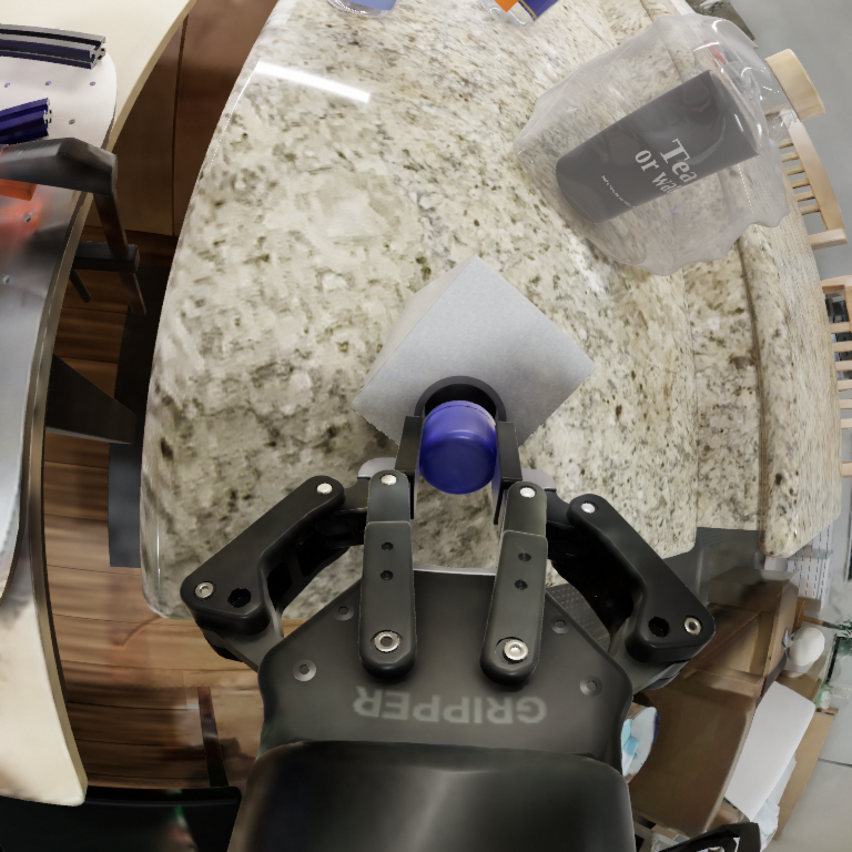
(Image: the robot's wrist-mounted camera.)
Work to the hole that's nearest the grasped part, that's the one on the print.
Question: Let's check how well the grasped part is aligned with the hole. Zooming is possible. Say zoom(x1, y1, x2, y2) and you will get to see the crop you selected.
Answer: zoom(400, 340, 550, 490)
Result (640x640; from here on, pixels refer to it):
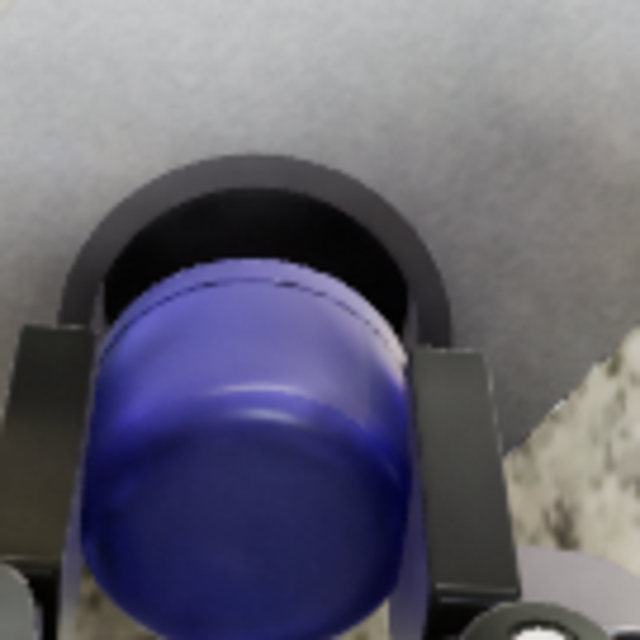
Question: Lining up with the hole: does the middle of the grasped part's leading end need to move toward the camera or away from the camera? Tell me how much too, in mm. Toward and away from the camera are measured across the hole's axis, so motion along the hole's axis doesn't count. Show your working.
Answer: Leading end at [251, 397], hole at [254, 343]
Gap along the axis ≈ 5.9 mm
Pushed straight in, it lands at [252, 374]
Its miss has a component of 31.0 px away from the camera
Scale that way ≈ 9.37 px/mm
Offset = 31.0 / 9.37 = 3.3 mm
Answer: Toward, 3.3 mm
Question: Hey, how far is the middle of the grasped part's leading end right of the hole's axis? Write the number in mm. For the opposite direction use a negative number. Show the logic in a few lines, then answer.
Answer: Leading end at [251, 397], hole at [254, 343]
Gap along the axis ≈ 5.9 mm
Pushed straight in, it lands at [252, 374]
Its miss has a component of 1.9 px left
Scale that way ≈ 10.14 px/mm
Offset = 1.9 / 10.14 = 0.2 mm
Answer: -0.2
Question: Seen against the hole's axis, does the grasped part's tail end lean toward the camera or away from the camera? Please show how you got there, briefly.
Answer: If it were straight, the grasped part would be seen about 23° from end-on
It's seen about 32° from end-on
Its tail end leans 32 - 23 = 9° away from the camera, so its leading end points toward the camera
Answer: Away
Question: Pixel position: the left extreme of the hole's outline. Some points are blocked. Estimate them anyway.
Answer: [90, 339]
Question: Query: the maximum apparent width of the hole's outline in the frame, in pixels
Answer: 327 px
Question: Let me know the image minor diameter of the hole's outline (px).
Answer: 302 px
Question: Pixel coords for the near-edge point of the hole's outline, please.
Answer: [258, 187]
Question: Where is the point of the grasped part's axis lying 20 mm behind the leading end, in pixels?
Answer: [247, 520]
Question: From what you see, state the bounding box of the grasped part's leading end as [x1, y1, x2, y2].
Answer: [92, 257, 411, 526]
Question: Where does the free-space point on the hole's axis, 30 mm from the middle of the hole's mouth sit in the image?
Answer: [251, 472]
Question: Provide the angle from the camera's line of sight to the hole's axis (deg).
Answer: 21 degrees
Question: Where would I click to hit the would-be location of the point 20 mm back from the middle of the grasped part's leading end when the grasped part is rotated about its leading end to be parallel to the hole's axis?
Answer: [248, 487]
